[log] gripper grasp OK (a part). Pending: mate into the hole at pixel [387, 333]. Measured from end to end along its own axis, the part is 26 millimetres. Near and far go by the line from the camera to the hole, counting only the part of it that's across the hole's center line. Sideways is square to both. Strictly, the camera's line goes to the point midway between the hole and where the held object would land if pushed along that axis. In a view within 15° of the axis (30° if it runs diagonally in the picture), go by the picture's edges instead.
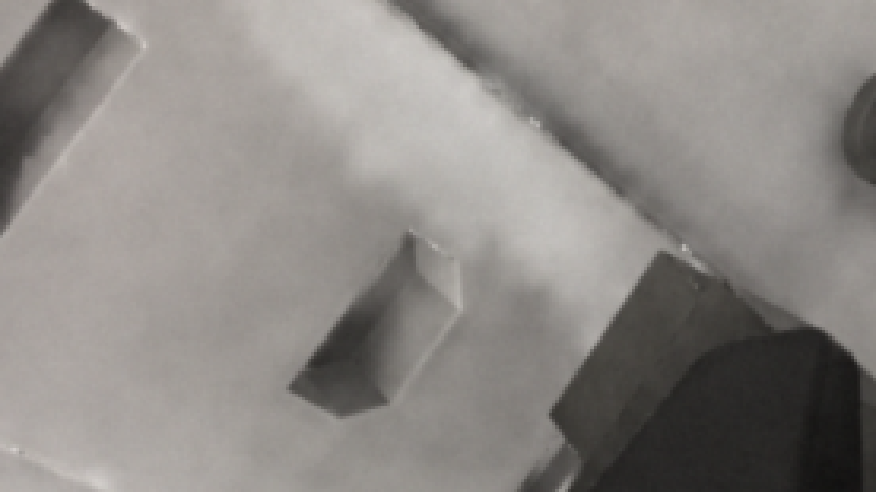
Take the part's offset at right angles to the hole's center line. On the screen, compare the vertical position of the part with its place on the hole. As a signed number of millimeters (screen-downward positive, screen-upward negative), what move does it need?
+13.7 mm
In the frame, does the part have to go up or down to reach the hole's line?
It has to go down in the frame.
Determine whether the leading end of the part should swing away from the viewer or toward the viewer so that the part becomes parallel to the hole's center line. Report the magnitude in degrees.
toward, 1.3 degrees
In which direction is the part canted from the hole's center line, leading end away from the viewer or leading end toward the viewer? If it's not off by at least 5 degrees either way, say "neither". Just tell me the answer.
neither
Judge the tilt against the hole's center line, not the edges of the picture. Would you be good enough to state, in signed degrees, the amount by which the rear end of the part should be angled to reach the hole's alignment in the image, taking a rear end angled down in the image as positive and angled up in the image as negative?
-7.6°
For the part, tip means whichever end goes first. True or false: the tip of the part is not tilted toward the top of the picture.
False
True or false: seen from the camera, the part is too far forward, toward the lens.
False
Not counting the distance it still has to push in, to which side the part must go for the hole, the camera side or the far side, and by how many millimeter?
To the camera side, 1.1 mm.
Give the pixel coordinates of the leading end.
(639, 349)
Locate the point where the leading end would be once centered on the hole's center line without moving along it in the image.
(519, 468)
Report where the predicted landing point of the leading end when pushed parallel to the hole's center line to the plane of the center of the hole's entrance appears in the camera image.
(491, 235)
